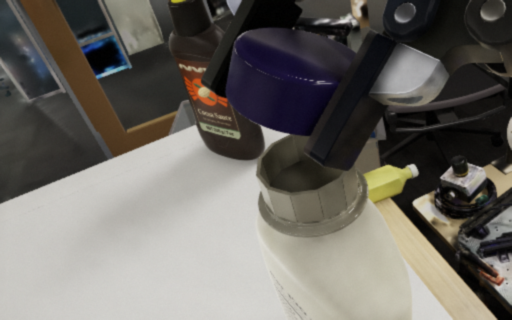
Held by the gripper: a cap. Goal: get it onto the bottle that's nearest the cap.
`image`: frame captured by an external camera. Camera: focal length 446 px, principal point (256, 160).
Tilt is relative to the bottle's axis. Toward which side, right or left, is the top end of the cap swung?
right
